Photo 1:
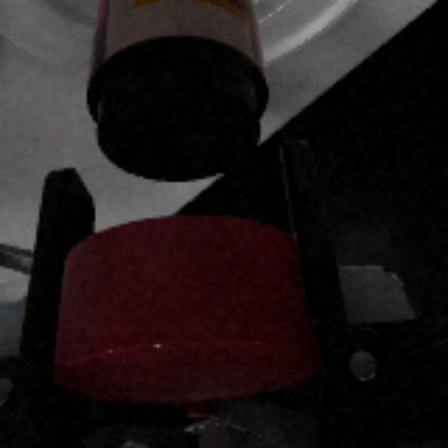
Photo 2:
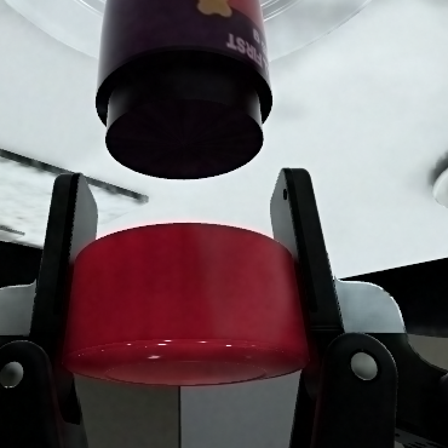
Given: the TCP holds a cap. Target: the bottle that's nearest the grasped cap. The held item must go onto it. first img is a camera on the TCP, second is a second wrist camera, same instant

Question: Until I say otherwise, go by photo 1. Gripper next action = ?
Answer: Swing the cap's tail end 5 degrees nearer to the camera, pivoting on its leading end. Shift the cap 1 mm to the left. Then push it straight on.
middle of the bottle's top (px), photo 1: (179, 137)
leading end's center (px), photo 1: (184, 263)
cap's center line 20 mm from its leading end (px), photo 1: (188, 371)
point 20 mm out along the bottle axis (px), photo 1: (180, 208)
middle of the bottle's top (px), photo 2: (184, 145)
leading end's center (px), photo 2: (183, 268)
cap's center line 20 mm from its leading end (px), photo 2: (185, 362)
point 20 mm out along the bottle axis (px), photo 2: (185, 215)
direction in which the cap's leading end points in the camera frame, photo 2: [0.00, -0.83, 0.56]
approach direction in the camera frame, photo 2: [0.00, -0.87, 0.49]
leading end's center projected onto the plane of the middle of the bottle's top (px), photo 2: (182, 146)
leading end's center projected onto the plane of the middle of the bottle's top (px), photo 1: (181, 136)
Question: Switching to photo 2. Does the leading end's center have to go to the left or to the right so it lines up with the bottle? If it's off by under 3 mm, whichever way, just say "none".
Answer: none
